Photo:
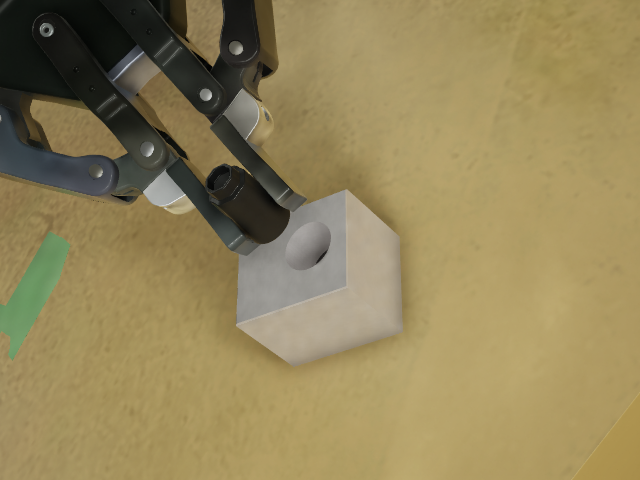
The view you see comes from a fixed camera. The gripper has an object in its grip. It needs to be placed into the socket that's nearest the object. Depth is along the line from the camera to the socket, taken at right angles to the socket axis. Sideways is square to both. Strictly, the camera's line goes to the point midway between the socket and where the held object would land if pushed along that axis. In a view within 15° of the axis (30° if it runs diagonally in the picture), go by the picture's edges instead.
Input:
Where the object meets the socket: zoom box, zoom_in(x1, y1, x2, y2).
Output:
zoom_in(190, 160, 360, 330)
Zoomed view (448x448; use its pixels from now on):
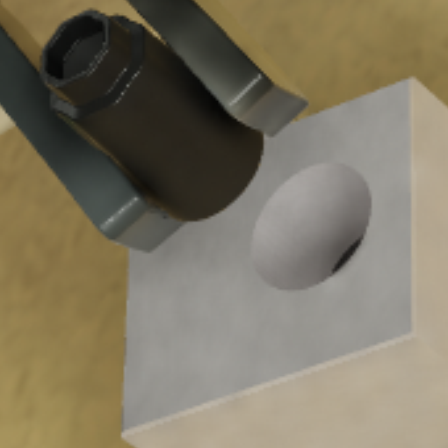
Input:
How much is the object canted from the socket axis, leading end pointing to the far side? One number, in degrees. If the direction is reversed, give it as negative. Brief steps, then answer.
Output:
If it were straight, the object would be seen about 48° from end-on
It's seen about 51° from end-on
Its rear end leans 51 - 48 = 3° to the far side, so its leading end points to the near side
So: -3
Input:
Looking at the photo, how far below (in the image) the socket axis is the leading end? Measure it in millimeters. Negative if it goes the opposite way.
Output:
2.2
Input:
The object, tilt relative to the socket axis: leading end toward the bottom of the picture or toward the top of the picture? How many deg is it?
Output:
1 deg down
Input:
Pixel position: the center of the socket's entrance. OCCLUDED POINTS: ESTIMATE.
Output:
x=310, y=226
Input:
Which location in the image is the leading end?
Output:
x=211, y=166
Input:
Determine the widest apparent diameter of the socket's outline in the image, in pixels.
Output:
144
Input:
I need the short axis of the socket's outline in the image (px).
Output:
100
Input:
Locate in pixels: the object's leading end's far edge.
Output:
x=179, y=140
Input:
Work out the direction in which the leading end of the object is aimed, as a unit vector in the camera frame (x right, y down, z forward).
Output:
[0.56, 0.50, 0.66]
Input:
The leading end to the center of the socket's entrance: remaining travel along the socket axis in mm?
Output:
20.5 mm
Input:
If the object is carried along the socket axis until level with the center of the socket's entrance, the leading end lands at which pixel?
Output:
x=300, y=238
